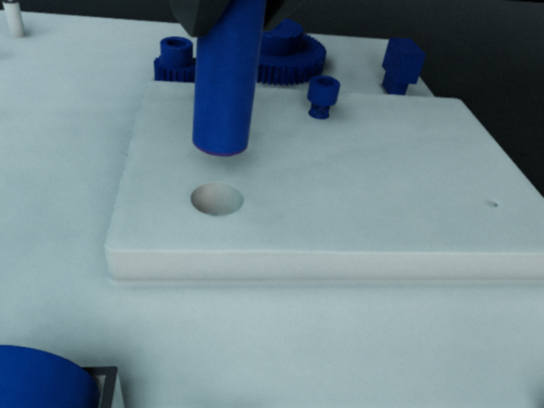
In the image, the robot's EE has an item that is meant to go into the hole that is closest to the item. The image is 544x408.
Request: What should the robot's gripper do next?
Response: Swing the item's back end 2° to the left and 3° nearer to the camera, pivoting on its bottom. Then guide it straight in.
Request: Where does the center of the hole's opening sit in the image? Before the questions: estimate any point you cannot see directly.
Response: (217, 198)
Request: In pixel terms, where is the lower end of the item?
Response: (220, 142)
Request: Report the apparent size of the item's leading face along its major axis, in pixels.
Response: 56 px
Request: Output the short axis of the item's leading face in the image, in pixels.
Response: 28 px
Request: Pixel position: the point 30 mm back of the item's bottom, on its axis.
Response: (229, 39)
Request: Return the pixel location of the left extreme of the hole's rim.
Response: (190, 196)
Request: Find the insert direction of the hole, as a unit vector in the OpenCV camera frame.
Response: [-0.11, 0.76, 0.64]
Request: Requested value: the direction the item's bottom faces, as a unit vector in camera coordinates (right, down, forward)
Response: [-0.14, 0.79, 0.60]
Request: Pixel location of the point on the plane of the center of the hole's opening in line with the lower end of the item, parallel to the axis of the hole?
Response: (217, 198)
